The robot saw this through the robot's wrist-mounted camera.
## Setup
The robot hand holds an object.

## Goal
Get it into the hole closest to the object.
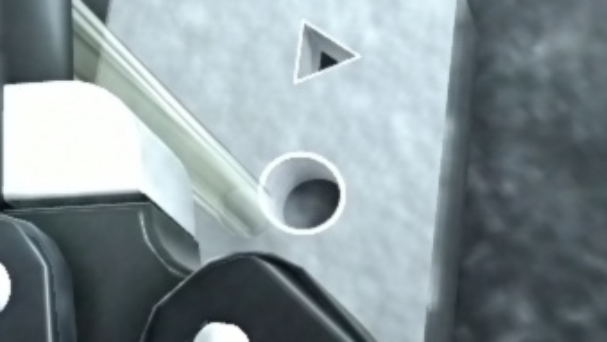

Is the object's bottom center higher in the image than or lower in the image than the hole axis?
Lower
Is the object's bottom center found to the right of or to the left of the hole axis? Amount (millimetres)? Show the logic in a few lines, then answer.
Bottom at [245, 209], hole at [301, 192]
Gap along the axis ≈ 9.7 mm
Pushed straight in, it lands at [257, 220]
Its miss has a component of 47.4 px to the left
Scale that way ≈ 5.57 px/mm
Offset = 47.4 / 5.57 = 8.5 mm
So: Left, 8.5 mm
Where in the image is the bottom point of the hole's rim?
[307, 229]
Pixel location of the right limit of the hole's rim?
[339, 187]
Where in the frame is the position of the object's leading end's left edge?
[216, 212]
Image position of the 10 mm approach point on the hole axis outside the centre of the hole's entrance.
[289, 180]
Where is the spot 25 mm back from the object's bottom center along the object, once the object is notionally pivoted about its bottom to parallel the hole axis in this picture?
[210, 177]
